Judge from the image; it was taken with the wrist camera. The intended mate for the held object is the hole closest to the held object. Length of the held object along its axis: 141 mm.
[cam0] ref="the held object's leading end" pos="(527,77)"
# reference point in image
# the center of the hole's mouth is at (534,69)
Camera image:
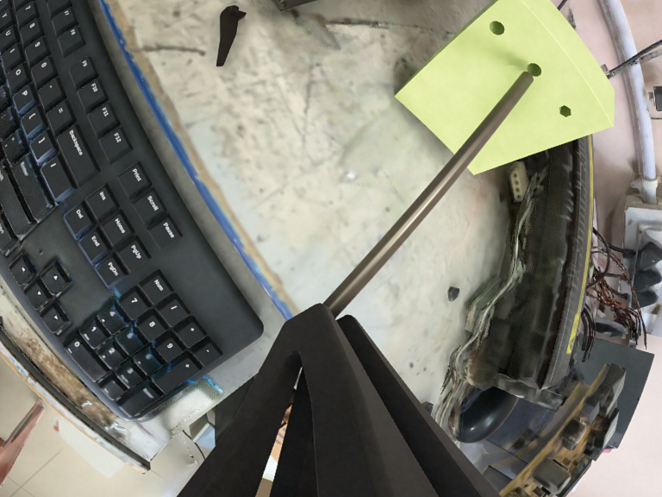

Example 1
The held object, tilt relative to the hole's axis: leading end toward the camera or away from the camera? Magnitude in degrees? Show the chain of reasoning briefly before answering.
If it were straight, the held object would be seen about 32° from end-on
It's seen about 41° from end-on
Its back end leans 41 - 32 = 9° away from the camera, so its leading end points toward the camera
Final answer: toward, 9 deg
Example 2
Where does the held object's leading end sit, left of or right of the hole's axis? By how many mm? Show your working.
Leading end at (527,77), hole at (534,69)
Gap along the axis ≈ 5.4 mm
Pushed straight in, it lands at (529,71)
Its miss has a component of 3.5 px left
Scale that way ≈ 2.53 px/mm
Offset = 3.5 / 2.53 = 1.4 mm
Final answer: left, 1.4 mm
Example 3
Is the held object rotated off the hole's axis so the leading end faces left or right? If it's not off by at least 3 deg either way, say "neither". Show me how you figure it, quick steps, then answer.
Leading end at (527,77)
50 mm back along its center line: (462,158)
If it were straight, that would be at (490,159)
The difference has a component of 26.4 px left
At about 3.31 px/mm, that's 26.4 / 3.31 = 8.0 mm
Its back end leans asin(8.0 / 50) = 9° that way, so its leading end points right
Final answer: right
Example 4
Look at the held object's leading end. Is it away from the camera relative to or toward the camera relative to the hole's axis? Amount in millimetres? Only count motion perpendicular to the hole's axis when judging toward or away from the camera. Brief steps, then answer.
Leading end at (527,77), hole at (534,69)
Gap along the axis ≈ 5.4 mm
Pushed straight in, it lands at (529,71)
Its miss has a component of 3.2 px away from the camera
Scale that way ≈ 2.0 px/mm
Offset = 3.2 / 2.0 = 1.6 mm
Final answer: away, 1.6 mm
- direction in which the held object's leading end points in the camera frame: [0.67, -0.74, 0.03]
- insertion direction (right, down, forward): [0.58, -0.79, 0.21]
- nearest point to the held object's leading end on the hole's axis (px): (531,76)
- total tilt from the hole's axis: 12 deg
